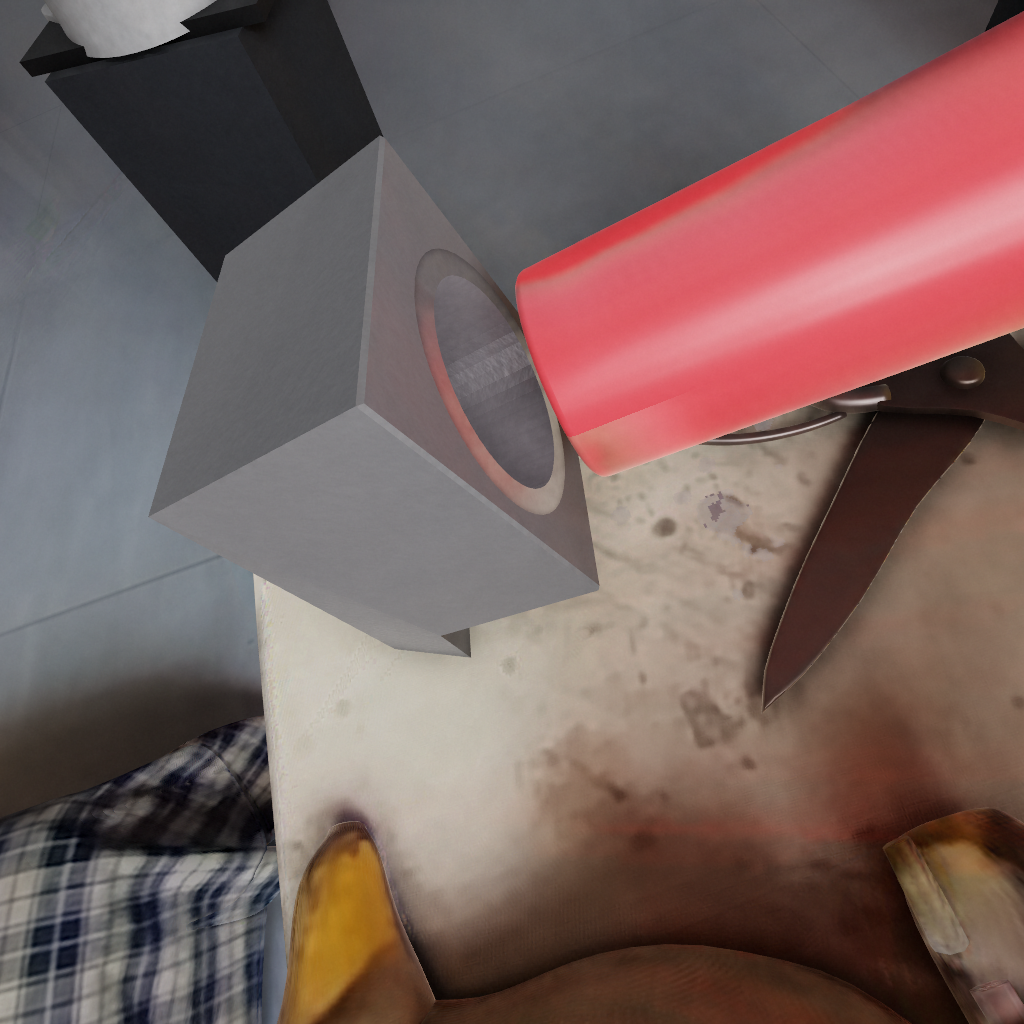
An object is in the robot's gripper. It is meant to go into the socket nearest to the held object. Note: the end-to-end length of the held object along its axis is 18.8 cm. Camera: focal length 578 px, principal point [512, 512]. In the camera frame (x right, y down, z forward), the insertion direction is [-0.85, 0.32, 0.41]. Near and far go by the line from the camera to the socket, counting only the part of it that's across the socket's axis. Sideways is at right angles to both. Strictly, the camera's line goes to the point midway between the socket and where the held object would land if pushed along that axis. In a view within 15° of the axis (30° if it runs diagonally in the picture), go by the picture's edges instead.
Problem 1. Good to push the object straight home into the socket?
No. Tilt the object's back end 4° to the near side, pivoting on its leading end. Move the object 3.7 mm toward the top of the picture and 1.5 mm to the near side. Then slide it straight in.

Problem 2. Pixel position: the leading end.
[563, 378]

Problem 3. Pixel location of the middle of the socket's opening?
[502, 382]

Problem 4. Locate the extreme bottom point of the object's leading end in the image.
[604, 476]

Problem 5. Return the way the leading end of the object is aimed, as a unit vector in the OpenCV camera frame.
[-0.88, 0.33, 0.34]

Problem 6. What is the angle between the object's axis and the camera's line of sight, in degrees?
79°

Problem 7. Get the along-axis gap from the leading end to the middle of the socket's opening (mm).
9.8 mm

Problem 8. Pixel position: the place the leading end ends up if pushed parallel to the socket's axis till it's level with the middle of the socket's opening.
[514, 400]
